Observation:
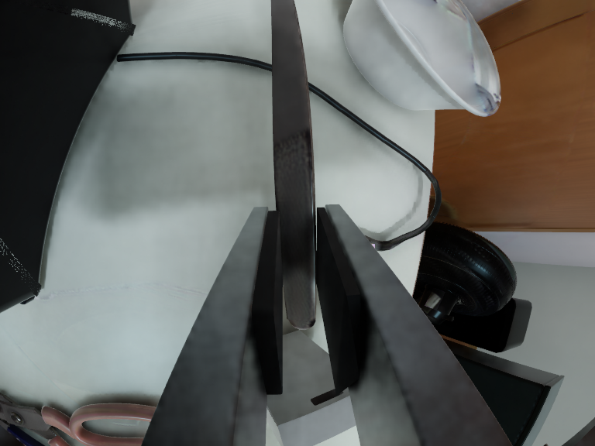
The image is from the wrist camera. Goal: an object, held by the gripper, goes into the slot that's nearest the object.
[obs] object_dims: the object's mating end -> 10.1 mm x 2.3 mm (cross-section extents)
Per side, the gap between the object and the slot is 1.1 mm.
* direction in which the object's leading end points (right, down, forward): [0.06, 0.98, 0.20]
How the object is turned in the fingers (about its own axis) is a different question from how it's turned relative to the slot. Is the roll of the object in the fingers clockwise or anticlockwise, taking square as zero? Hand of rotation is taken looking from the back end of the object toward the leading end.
clockwise
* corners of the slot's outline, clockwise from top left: (309, 399), (337, 387), (344, 392), (314, 405)
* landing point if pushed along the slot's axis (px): (312, 393)
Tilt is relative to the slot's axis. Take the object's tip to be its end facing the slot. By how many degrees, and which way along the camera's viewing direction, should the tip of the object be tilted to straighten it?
9° toward the camera
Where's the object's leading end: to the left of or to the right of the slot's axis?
left
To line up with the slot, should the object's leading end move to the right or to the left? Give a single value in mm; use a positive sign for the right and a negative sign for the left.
+4.9
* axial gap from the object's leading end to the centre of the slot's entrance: 28.7 mm
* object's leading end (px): (302, 329)
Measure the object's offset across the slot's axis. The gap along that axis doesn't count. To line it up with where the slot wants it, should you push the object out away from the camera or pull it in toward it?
Pull in
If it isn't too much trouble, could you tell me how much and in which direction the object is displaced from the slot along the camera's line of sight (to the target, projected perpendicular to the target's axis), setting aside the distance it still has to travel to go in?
3.0 mm away from the camera
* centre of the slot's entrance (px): (326, 396)
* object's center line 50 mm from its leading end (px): (292, 175)
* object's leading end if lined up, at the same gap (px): (317, 331)
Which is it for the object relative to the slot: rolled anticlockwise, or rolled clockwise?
clockwise
